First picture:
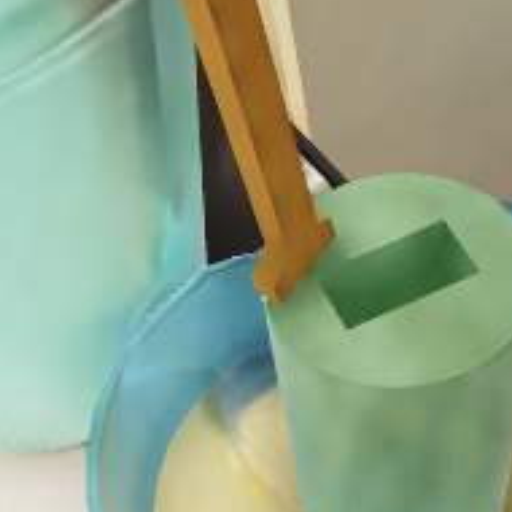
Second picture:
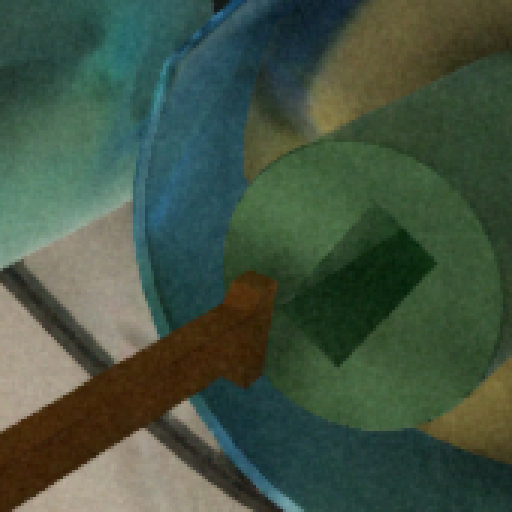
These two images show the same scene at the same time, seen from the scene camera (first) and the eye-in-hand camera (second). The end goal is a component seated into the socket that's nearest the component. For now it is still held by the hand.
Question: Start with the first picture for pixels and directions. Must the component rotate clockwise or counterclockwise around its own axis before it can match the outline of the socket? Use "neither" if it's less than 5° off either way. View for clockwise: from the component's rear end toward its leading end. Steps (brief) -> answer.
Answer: Across its leading end, its midline runs from (269, 300) to (325, 230)
Matched to the socket, that would run from (254, 287) to (340, 243)
So it's rolled about 29° counterclockwise
=> clockwise

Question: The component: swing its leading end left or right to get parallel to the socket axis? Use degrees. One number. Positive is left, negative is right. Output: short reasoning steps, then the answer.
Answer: Leading end at (297, 265)
30 mm back along its center line: (230, 55)
If it were straight, that would be at (266, 47)
The difference has a component of 36.7 px left
At about 12.29 px/mm, that's 36.7 / 12.29 = 3.0 mm
Its rear end leans asin(3.0 / 30) = 6° that way, so its leading end points right
=> 6

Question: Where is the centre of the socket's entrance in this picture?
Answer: (396, 274)

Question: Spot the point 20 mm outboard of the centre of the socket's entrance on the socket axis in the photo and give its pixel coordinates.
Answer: (393, 141)

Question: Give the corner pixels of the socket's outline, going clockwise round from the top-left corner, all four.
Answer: (313, 276), (443, 219), (482, 271), (346, 330)

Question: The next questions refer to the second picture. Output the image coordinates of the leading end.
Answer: (256, 323)

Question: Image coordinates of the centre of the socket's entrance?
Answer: (357, 286)

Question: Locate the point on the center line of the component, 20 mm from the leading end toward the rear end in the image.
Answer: (145, 391)

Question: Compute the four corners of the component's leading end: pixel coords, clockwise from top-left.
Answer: (249, 269), (278, 280), (262, 376), (234, 365)

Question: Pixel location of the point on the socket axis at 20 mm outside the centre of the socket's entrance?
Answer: (272, 342)

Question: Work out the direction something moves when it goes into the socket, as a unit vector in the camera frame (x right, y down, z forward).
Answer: [0.51, -0.12, 0.85]

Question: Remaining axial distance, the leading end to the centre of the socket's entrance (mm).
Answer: 2.6 mm

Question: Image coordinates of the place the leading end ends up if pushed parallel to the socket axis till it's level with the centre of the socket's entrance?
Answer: (266, 316)

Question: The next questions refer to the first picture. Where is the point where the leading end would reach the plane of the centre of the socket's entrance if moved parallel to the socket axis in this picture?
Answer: (299, 279)

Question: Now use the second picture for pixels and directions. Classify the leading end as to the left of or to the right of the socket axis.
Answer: left

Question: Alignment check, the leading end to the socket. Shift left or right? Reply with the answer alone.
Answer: right
